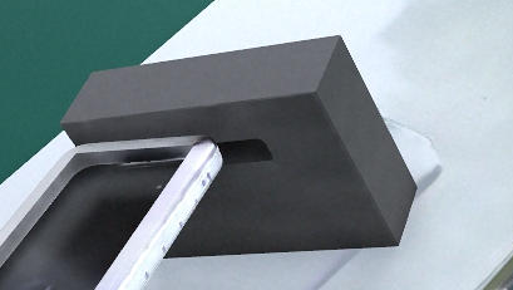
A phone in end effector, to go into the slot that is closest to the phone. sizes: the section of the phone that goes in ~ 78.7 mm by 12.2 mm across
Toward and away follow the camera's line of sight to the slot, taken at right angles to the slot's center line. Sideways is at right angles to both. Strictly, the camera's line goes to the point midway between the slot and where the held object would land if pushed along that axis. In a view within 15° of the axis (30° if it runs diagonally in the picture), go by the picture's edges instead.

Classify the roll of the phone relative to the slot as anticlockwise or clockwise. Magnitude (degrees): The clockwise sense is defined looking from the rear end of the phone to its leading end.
3° clockwise
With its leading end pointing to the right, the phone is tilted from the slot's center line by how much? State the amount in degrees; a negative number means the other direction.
5
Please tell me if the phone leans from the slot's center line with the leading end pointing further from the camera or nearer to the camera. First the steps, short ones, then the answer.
If it were straight, the phone would be seen about 53° from end-on
It's seen about 47° from end-on
Its rear end leans 53 - 47 = 6° nearer to the camera, so its leading end points further from the camera
=> Further
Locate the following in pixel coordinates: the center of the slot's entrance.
x=190, y=157
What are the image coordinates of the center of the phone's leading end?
x=148, y=148
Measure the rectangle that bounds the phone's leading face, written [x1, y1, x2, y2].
[79, 132, 221, 163]
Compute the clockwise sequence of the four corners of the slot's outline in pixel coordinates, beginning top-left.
x=110, y=154, x=262, y=137, x=275, y=160, x=124, y=174
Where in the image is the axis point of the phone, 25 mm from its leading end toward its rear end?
x=122, y=184
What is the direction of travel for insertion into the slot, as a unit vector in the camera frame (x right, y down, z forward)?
[0.30, -0.65, 0.69]
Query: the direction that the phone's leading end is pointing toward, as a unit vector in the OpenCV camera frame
[0.34, -0.54, 0.77]
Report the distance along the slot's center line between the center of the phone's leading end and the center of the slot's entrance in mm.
2.7 mm
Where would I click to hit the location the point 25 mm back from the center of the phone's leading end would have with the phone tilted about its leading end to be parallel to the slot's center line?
x=125, y=190
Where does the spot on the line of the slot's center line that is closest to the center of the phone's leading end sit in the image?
x=187, y=161
